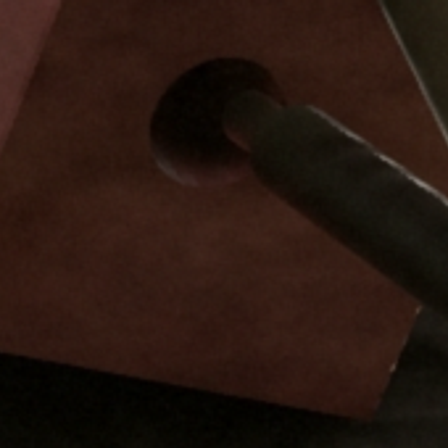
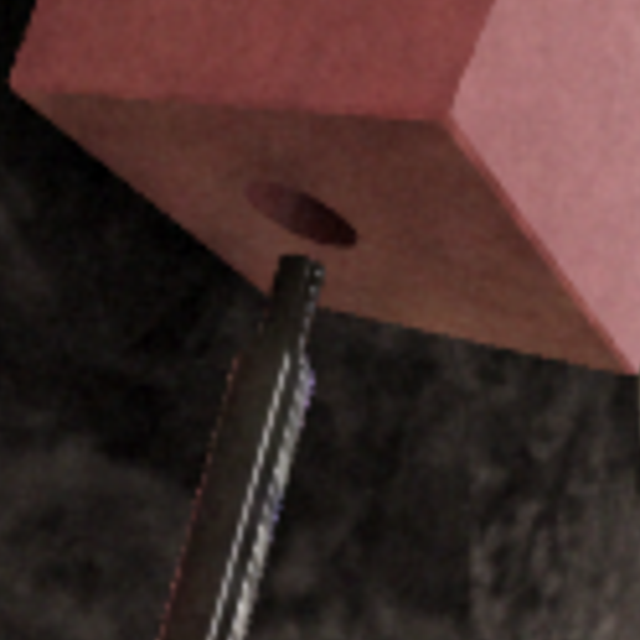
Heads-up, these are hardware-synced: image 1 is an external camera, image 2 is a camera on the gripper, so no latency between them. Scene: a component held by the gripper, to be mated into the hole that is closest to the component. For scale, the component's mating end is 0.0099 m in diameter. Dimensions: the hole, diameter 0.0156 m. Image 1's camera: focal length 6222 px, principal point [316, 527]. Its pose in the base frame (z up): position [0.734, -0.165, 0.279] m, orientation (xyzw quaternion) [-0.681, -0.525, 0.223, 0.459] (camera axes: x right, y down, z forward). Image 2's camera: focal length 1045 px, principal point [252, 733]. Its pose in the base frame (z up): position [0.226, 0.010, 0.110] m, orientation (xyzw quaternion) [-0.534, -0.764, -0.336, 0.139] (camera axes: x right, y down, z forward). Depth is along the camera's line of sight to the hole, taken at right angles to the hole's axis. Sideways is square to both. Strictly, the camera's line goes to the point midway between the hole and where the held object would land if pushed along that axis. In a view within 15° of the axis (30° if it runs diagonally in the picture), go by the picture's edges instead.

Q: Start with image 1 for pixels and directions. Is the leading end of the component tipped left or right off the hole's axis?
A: left
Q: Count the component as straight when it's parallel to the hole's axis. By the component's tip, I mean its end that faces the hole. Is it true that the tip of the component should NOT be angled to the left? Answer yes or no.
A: yes
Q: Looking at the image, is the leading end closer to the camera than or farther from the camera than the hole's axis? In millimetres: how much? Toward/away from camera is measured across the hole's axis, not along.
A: 2 mm closer
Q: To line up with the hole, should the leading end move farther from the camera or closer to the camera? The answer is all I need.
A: farther
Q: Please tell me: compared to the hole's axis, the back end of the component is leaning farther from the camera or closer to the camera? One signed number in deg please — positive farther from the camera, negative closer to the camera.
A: -9
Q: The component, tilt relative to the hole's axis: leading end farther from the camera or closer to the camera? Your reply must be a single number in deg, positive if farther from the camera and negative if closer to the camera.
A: +9
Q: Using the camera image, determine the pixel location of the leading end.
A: [247, 116]
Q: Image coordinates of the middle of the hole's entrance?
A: [218, 122]
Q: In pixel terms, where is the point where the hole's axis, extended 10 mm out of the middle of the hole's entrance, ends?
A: [250, 166]
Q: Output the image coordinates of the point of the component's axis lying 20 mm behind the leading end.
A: [319, 168]
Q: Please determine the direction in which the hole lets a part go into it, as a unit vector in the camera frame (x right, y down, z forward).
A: [-0.35, -0.51, 0.79]
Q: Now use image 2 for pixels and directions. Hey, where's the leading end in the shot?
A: [302, 266]
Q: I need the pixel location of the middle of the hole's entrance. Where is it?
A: [300, 215]
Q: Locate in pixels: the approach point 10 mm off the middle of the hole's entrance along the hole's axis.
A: [268, 294]
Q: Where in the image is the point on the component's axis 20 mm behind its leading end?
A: [258, 425]
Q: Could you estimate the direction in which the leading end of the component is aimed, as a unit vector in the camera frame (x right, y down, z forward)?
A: [0.26, -0.96, 0.01]
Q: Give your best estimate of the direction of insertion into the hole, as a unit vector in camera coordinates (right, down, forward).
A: [0.39, -0.91, -0.15]
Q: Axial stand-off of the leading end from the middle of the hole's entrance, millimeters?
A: 6 mm
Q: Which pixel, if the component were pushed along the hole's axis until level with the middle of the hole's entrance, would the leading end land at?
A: [322, 217]
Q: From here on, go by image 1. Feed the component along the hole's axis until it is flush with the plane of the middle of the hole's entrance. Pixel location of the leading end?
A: [228, 91]
